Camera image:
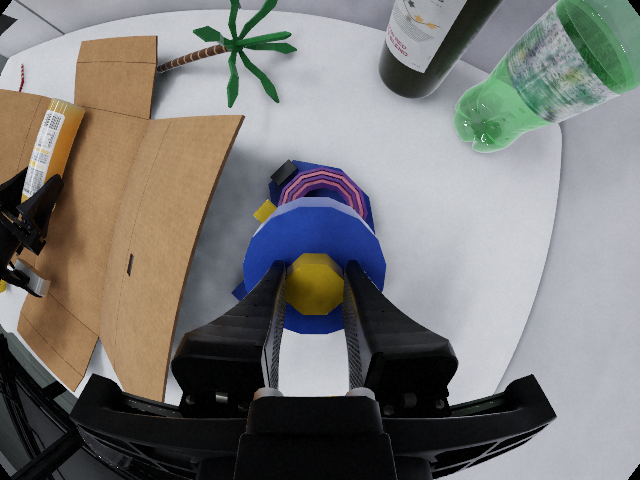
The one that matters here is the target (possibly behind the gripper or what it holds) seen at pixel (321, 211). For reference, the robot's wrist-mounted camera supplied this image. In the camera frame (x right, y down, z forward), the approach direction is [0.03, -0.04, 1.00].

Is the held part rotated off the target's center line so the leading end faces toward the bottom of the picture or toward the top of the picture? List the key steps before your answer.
Leading end at x=314, y=257
30 mm back along its center line: x=314, y=281
If it were straight, that would be at x=311, y=264
The difference has a component of 17.9 px toward the bottom of the picture
At about 2.09 px/mm, that's 17.9 / 2.09 = 8.6 mm
Its top leans asin(8.6 / 30) = 17° that way, so its leading end points toward the top of the picture
=> Up
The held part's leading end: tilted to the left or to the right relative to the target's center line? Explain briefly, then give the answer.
Leading end at x=314, y=257
30 mm back along its center line: x=314, y=281
If it were straight, that would be at x=311, y=264
The difference has a component of 3.1 px to the right
At about 2.12 px/mm, that's 3.1 / 2.12 = 1.5 mm
Its top leans asin(1.5 / 30) = 3° that way, so its leading end points to the left
=> Left
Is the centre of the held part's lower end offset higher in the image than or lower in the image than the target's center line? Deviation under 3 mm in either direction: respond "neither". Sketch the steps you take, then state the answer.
Leading end at x=314, y=257, target at x=321, y=211
Gap along the axis ≈ 28.7 mm
Pushed straight on, it lands at x=316, y=253
Its miss has a component of 41.3 px toward the bottom of the picture
Scale that way ≈ 1.47 px/mm
Offset = 41.3 / 1.47 = 28.1 mm
=> Lower
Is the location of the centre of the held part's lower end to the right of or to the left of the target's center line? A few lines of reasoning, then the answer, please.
Leading end at x=314, y=257, target at x=321, y=211
Gap along the axis ≈ 28.7 mm
Pushed straight on, it lands at x=316, y=253
Its miss has a component of 4.9 px to the left
Scale that way ≈ 1.47 px/mm
Offset = 4.9 / 1.47 = 3.3 mm
=> Left
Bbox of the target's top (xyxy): [276, 167, 366, 257]
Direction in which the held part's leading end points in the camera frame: [-0.02, -0.32, 0.95]
